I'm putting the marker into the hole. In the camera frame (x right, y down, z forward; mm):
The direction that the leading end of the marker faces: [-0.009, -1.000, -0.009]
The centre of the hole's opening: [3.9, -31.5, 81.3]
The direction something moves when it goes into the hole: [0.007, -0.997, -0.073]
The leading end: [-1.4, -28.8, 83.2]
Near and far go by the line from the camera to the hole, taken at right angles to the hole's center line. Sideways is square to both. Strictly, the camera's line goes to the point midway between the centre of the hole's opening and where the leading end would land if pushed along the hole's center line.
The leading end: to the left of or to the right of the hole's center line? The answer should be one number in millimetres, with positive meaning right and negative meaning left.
-5
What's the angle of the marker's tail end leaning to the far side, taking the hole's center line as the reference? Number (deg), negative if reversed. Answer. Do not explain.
-4
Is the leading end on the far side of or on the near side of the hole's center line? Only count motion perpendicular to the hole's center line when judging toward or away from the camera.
Far side
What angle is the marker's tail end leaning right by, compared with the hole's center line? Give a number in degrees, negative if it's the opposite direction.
1
